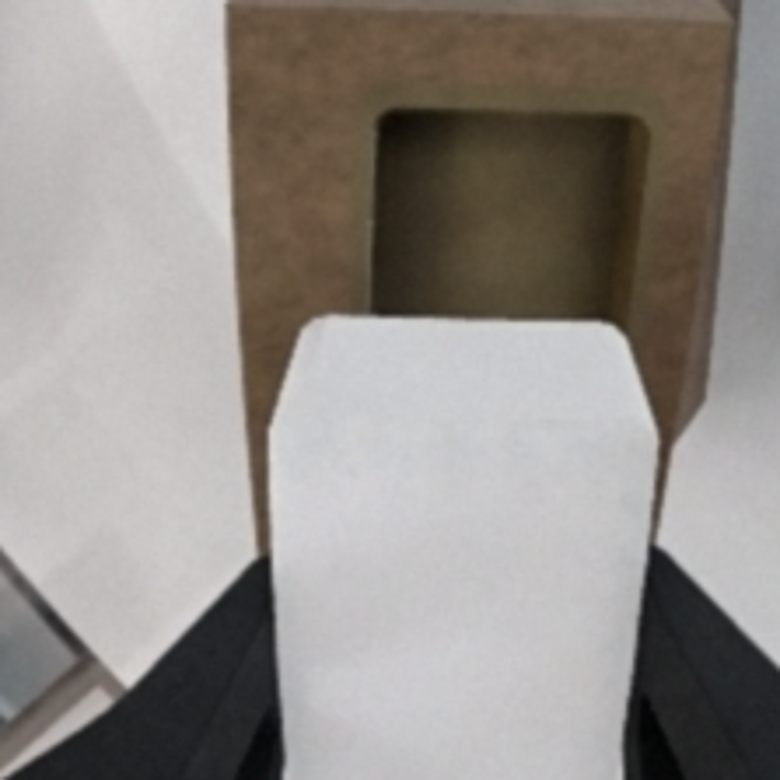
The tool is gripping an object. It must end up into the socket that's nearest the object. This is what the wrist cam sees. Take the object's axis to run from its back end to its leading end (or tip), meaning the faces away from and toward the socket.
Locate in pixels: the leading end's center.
(452, 538)

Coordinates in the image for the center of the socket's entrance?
(497, 304)

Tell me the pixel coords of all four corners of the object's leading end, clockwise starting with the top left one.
(290, 308), (625, 317), (589, 713), (310, 707)

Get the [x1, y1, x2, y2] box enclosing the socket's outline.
[363, 105, 653, 464]

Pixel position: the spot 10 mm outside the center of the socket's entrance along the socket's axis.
(501, 345)

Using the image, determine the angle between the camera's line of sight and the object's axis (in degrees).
34 degrees

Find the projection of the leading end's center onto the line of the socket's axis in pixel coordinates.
(518, 490)

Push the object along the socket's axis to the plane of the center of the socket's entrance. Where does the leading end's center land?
(445, 347)

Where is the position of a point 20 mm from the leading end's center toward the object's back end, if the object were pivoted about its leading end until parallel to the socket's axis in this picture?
(458, 676)

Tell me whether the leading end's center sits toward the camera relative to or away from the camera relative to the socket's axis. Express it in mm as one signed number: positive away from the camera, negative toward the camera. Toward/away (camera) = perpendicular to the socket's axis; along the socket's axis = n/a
+6

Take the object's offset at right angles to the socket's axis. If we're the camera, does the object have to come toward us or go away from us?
toward us

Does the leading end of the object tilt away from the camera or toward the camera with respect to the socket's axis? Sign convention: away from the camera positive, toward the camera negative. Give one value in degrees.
+9

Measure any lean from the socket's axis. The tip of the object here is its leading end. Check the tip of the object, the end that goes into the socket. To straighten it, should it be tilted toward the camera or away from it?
Toward the camera
